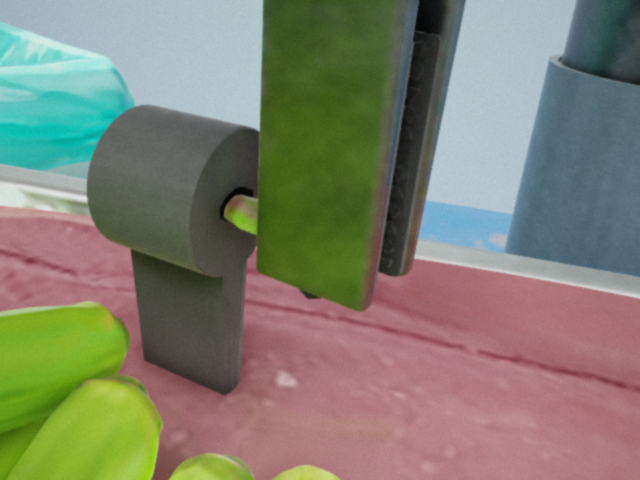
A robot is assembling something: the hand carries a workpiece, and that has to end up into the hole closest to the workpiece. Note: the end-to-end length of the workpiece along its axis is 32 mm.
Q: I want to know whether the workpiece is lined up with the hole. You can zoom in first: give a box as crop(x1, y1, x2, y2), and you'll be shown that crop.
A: crop(180, 170, 280, 270)
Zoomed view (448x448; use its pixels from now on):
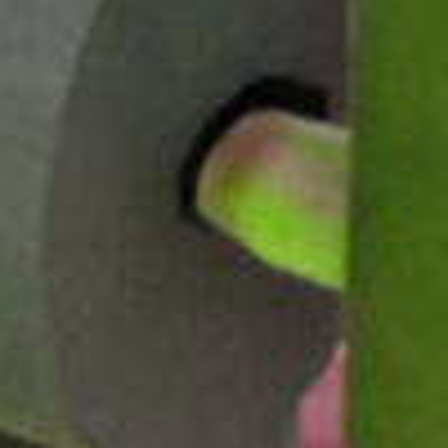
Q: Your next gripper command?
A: Tilt the workpiece's back end 6 degrees toward the top of the picture and 2 degrees toward the viewer, pivoting on its leading end. Move the workpiece 0.9 mm toward the top of the picture and 2.8 mm away from the viewer. Then slide it straight in.
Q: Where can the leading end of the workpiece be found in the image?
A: (241, 166)
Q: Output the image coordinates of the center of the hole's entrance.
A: (255, 151)
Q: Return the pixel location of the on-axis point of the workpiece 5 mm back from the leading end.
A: (322, 199)
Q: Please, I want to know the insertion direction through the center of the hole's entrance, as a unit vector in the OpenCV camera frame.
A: [-0.89, -0.26, 0.38]
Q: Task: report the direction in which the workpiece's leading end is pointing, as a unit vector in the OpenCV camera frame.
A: [-0.87, -0.36, 0.34]
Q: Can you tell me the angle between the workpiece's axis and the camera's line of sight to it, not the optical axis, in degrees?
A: 61 degrees
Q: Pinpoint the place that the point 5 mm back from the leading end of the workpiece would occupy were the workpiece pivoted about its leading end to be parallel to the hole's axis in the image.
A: (324, 189)
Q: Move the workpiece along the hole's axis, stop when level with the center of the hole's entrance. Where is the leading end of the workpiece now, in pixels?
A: (224, 160)
